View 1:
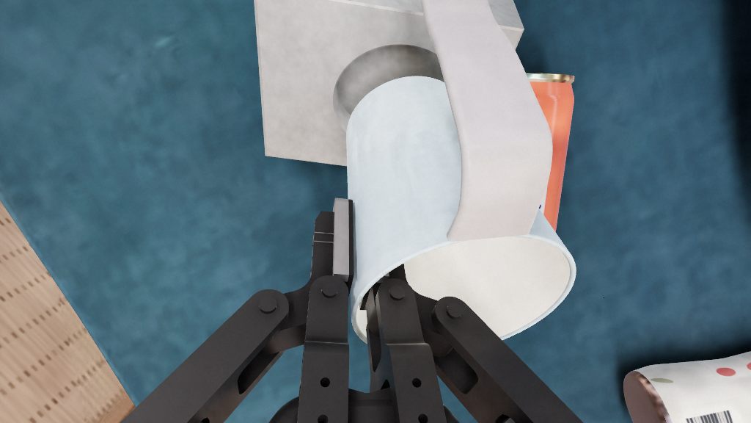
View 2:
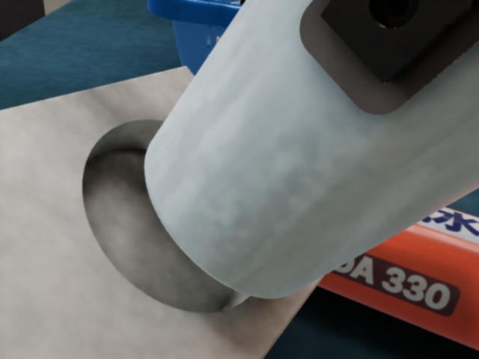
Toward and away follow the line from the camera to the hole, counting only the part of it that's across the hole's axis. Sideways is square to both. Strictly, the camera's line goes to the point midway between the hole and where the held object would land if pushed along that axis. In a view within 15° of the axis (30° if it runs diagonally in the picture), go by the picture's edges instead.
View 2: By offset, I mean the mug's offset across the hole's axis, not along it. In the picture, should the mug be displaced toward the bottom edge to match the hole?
No

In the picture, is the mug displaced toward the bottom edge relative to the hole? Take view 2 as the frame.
Yes

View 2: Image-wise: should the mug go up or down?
Up

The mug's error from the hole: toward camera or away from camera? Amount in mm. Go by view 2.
Away from camera, 6 mm.

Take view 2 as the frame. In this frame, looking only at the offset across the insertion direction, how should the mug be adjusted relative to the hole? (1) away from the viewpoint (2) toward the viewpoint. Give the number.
2

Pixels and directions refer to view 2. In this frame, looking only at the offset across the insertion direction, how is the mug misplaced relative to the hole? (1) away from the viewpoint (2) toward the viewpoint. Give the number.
1

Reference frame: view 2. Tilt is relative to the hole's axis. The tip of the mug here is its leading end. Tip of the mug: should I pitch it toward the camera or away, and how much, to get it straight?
Away, 10°

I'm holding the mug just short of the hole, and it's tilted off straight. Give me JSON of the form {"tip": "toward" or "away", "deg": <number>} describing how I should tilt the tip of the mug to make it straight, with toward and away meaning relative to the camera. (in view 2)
{"tip": "away", "deg": 10}

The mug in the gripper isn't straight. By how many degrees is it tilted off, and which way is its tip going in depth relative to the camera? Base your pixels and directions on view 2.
10°, tip toward the camera

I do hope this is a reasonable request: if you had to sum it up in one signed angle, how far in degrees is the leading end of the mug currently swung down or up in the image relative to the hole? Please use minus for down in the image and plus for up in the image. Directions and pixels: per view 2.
-3°
